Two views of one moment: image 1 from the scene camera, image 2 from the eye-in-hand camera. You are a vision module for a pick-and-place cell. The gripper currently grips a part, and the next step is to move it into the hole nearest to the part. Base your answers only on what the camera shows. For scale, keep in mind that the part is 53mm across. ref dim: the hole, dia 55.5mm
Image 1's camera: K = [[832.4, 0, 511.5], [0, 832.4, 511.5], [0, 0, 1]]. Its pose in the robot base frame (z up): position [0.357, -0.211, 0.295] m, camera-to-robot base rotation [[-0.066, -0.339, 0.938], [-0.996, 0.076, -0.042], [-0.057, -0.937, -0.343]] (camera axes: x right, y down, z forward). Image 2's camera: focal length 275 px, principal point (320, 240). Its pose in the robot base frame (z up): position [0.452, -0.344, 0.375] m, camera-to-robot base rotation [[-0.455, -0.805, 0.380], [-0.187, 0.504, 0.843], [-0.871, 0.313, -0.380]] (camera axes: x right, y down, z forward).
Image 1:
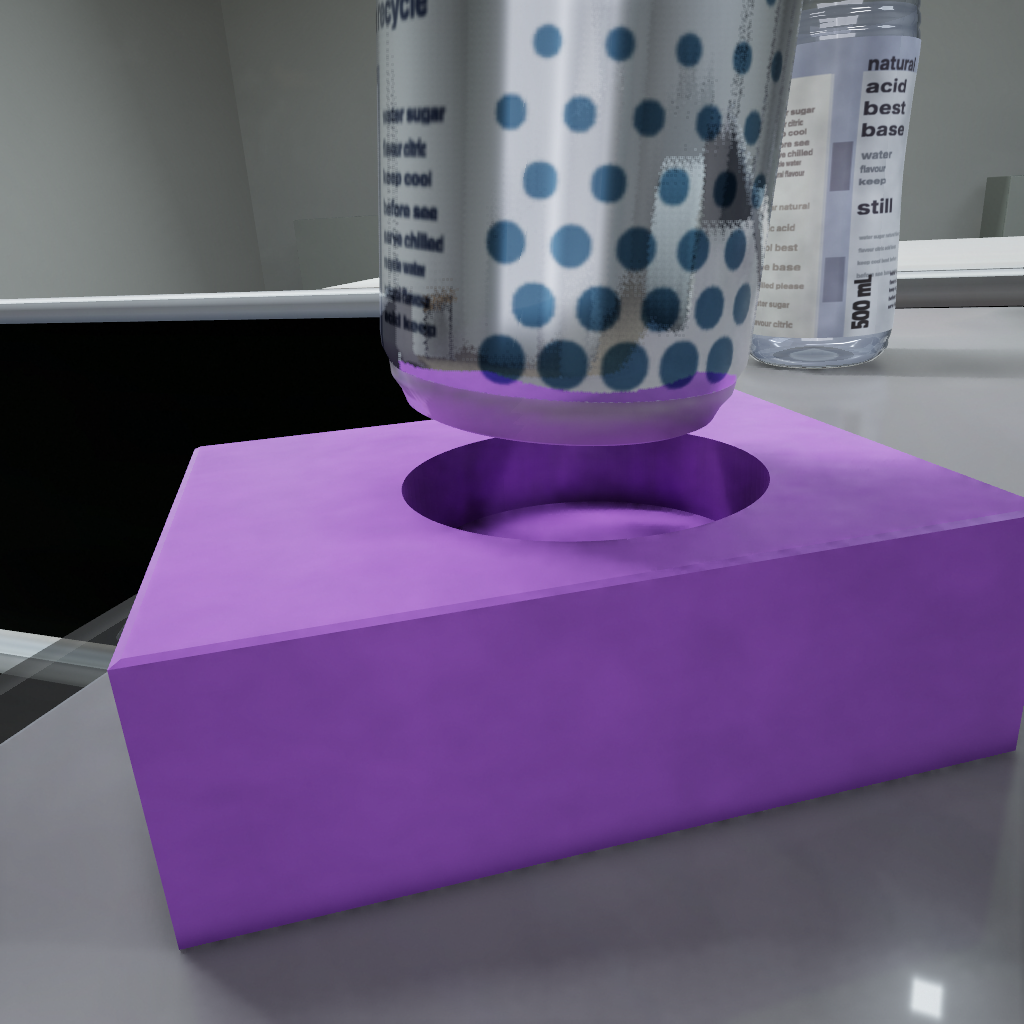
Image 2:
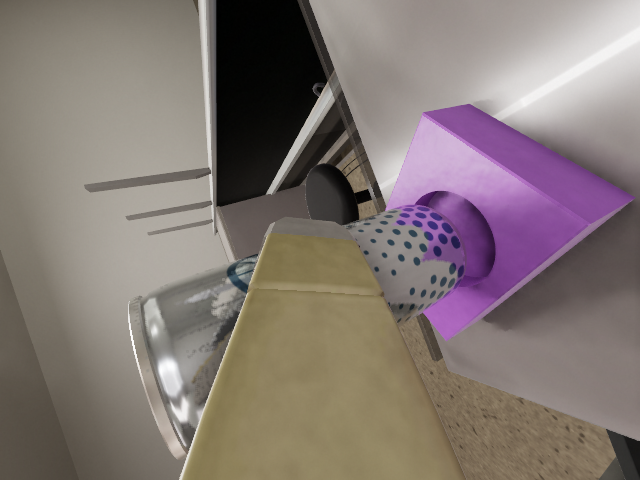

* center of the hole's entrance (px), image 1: (581, 473)
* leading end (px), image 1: (558, 403)
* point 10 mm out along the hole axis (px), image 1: (580, 409)
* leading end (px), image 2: (427, 247)
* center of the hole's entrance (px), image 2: (445, 239)
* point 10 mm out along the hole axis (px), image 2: (432, 245)
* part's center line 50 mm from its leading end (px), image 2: (357, 280)
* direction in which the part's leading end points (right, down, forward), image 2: [0.83, -0.29, 0.48]
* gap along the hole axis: 11.0 mm
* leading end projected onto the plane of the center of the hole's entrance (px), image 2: (441, 241)
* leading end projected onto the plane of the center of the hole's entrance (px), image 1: (561, 473)
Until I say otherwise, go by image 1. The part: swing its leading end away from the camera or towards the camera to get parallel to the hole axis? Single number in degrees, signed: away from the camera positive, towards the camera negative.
-1
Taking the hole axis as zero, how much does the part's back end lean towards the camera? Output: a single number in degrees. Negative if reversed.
+1
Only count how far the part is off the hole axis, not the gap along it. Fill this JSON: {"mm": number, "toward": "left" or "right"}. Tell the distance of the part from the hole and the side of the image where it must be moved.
{"mm": 3.1, "toward": "right"}
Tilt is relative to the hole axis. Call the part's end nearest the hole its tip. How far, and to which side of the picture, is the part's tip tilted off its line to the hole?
6° to the left
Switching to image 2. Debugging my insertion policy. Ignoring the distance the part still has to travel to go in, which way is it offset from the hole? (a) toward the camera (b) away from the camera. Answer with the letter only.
b
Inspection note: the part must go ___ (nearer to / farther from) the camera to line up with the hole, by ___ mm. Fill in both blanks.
Nearer to, 3.2 mm
